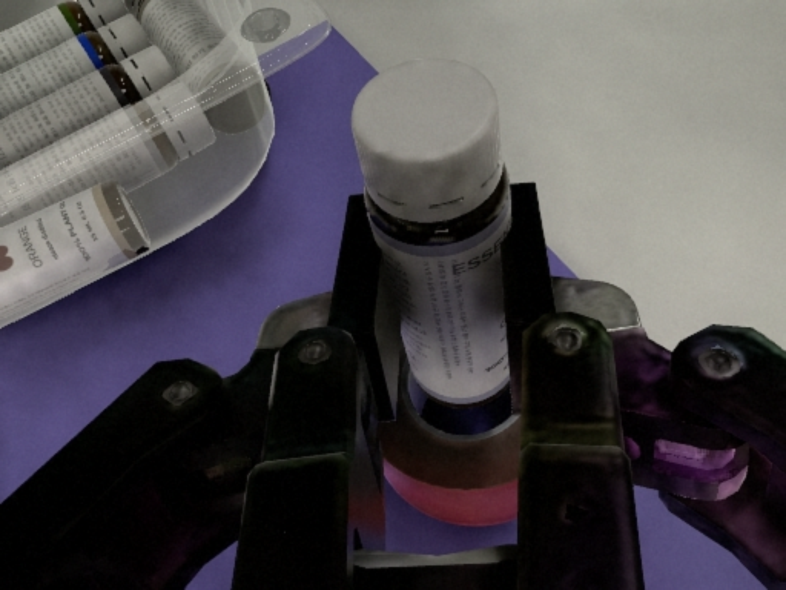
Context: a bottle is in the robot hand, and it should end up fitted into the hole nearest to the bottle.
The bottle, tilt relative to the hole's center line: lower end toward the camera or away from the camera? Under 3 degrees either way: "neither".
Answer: neither
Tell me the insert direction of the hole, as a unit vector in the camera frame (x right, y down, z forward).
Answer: [0.15, 0.54, 0.83]
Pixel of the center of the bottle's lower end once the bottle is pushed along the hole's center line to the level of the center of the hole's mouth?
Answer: (464, 366)
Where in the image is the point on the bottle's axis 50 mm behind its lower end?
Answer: (441, 222)
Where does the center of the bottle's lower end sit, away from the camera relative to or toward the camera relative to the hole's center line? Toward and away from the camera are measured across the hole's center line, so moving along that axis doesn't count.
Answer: away
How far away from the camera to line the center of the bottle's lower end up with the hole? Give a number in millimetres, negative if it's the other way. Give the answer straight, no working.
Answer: -2.9
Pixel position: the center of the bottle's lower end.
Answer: (464, 363)
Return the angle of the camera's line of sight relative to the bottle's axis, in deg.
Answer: 28.8 degrees
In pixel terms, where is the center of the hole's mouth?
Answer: (467, 378)
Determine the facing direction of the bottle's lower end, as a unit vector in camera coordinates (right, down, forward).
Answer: [0.15, 0.55, 0.82]
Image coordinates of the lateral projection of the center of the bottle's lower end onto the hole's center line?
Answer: (466, 375)
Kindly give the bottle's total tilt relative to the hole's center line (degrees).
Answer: 0.6 degrees
